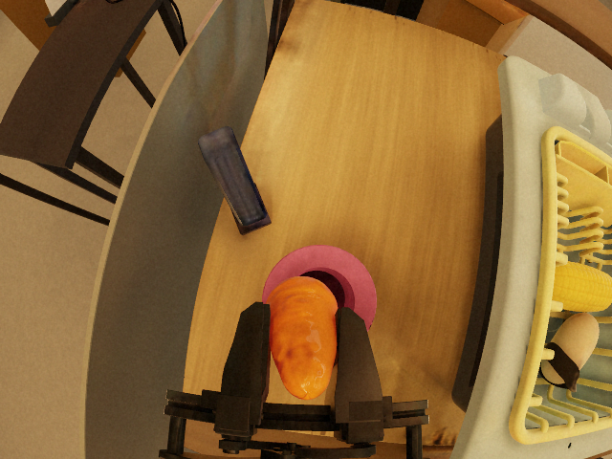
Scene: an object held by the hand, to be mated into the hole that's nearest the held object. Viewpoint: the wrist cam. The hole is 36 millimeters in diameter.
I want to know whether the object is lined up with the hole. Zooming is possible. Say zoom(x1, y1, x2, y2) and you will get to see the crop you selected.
zoom(190, 190, 410, 410)
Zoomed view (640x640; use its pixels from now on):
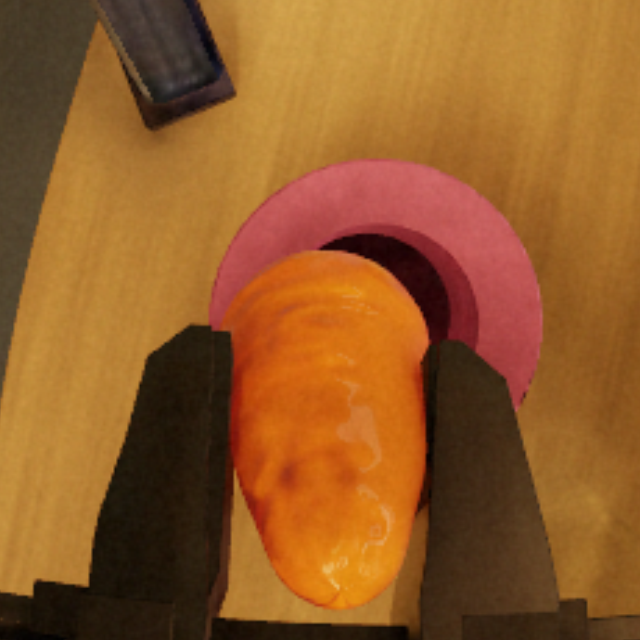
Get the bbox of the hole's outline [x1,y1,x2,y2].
[274, 223, 478, 426]
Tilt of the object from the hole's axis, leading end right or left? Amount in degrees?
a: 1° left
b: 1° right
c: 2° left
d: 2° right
c
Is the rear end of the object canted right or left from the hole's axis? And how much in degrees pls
2° right
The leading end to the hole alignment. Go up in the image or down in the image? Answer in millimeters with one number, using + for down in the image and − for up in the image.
-0.9
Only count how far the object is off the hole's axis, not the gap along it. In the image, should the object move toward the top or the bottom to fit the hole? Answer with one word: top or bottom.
top
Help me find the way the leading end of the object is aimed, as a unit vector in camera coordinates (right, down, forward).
[-0.05, -0.25, 0.97]
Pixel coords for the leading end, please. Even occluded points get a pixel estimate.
(321, 335)
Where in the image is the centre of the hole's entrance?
(377, 325)
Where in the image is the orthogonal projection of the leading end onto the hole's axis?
(382, 329)
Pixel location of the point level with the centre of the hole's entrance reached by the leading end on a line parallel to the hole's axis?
(321, 331)
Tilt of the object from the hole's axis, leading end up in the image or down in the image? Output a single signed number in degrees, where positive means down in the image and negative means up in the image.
-25
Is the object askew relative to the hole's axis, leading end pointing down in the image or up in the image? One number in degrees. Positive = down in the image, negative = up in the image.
-25
